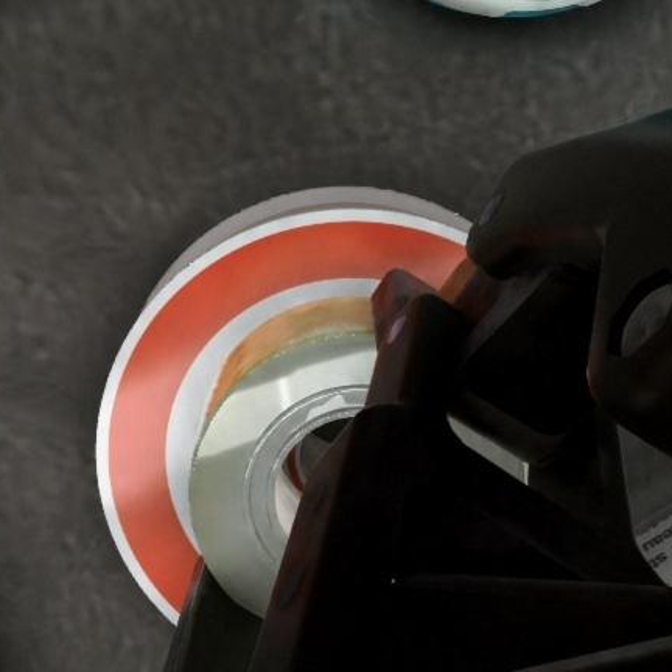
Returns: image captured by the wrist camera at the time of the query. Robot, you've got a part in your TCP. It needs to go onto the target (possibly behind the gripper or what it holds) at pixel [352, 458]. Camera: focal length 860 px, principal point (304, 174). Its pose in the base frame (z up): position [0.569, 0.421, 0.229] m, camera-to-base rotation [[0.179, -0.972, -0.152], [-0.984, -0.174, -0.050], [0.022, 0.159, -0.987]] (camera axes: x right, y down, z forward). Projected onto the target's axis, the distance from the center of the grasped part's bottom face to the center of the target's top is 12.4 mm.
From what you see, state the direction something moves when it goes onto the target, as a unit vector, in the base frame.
[0.00, 0.00, -1.00]

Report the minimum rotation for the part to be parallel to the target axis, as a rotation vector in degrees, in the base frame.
[0, -1, 0]

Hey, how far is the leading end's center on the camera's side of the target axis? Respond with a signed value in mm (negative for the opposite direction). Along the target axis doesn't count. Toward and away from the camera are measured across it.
8.4

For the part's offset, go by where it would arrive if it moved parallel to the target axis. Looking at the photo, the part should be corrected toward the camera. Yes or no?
No

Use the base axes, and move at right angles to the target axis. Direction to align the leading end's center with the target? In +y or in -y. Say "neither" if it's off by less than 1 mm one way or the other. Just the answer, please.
-y

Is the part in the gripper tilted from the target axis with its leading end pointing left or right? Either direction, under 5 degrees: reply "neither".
neither

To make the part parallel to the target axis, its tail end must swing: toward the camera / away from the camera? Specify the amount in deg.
away, 1 degree

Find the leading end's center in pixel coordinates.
(347, 448)

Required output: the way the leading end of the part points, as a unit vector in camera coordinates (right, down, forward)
[-0.03, -0.15, 0.99]

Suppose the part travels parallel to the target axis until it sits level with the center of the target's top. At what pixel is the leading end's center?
(342, 418)

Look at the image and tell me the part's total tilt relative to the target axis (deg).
1 degree
